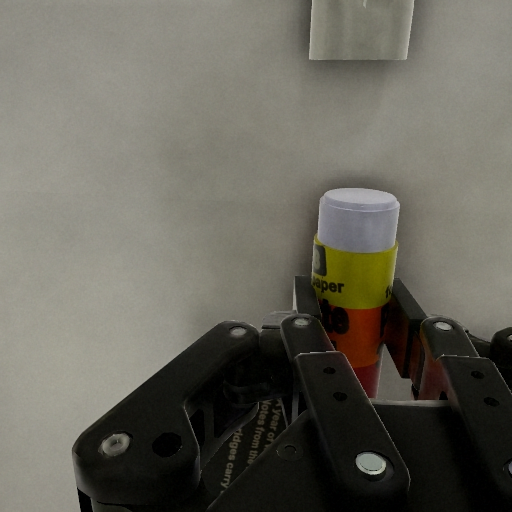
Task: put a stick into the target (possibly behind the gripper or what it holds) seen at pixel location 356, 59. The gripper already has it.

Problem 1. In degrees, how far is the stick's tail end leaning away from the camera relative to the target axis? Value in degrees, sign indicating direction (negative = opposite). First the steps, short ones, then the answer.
Leading end at (359, 195)
50 mm back along its center line: (347, 322)
If it were straight, that would be at (346, 318)
The difference has a component of 4.8 px toward the camera
At about 1.42 px/mm, that's 4.8 / 1.42 = 3.4 mm
Its tail end leans asin(3.4 / 50) = 4° that way, so its leading end points away from the camera
Answer: -4
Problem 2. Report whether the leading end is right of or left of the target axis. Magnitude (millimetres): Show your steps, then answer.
Leading end at (359, 195), target at (356, 59)
Gap along the axis ≈ 42.2 mm
Pushed straight in, it lands at (374, 59)
Its miss has a component of 17.4 px right
Scale that way ≈ 3.39 px/mm
Offset = 17.4 / 3.39 = 5.1 mm
Answer: Right, 5.1 mm
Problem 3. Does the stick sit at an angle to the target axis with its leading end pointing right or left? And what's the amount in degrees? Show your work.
Leading end at (359, 195)
50 mm back along its center line: (347, 322)
If it were straight, that would be at (346, 318)
The difference has a component of 0.6 px right
At about 2.64 px/mm, that's 0.6 / 2.64 = 0.2 mm
Its tail end leans asin(0.2 / 50) = 0° that way
Answer: 0°
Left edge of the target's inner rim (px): (312, 59)
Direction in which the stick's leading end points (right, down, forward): [0.01, -0.93, -0.37]
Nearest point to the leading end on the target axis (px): (344, 192)
